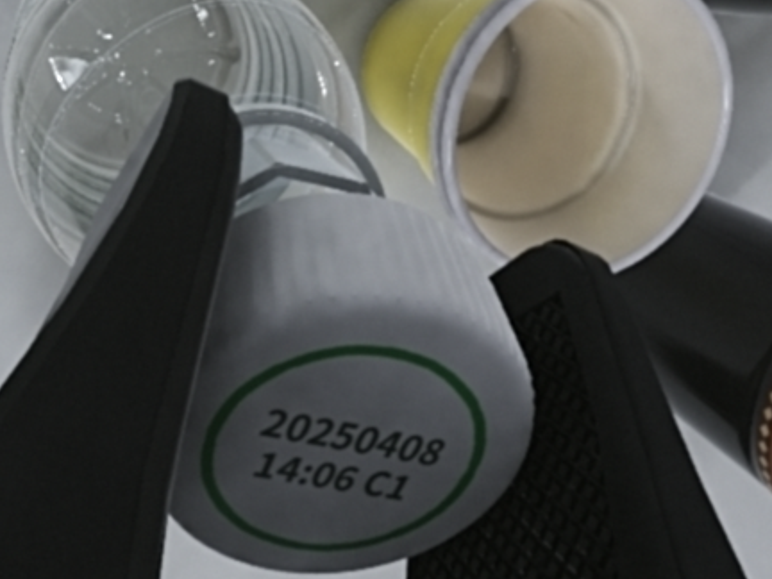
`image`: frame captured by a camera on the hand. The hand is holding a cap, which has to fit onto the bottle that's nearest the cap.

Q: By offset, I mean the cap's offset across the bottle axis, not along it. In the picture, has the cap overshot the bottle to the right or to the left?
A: It has overshot to the left.

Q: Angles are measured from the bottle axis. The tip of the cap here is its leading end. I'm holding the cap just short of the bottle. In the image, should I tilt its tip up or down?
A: Down

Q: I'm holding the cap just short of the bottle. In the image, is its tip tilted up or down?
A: Up

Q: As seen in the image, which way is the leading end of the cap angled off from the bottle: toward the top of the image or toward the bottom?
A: top

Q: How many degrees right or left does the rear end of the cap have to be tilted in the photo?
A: 10° right.

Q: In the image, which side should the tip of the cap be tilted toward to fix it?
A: Left

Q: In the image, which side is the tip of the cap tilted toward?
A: Right
